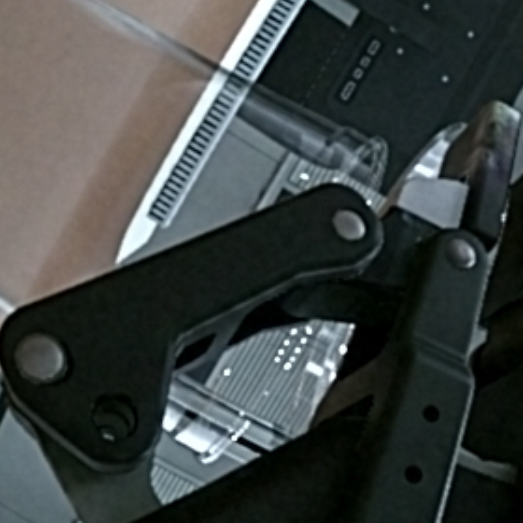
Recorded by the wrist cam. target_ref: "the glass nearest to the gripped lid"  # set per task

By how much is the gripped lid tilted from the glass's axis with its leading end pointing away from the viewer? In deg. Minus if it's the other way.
1

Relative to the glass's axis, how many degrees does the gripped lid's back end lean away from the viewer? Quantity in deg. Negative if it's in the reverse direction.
-1

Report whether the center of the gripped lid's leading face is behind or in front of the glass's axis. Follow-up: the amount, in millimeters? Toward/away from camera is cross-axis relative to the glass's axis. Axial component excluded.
Can't tell exactly from this view: probably between 8.0 mm in front and 7.0 mm behind. I'd look again from closer, or from another side.

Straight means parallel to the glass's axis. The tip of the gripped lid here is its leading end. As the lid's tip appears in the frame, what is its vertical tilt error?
Tip tilted down

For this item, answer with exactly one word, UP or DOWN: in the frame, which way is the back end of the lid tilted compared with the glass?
UP

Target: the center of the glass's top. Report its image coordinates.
x=290, y=300

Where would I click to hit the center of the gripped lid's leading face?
x=369, y=285

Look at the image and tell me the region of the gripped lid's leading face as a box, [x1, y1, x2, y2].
[283, 121, 470, 456]

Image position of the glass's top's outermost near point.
x=315, y=324

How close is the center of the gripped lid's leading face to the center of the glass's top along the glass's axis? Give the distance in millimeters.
16.4 mm

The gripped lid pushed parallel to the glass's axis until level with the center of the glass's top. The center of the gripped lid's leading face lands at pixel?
x=315, y=255
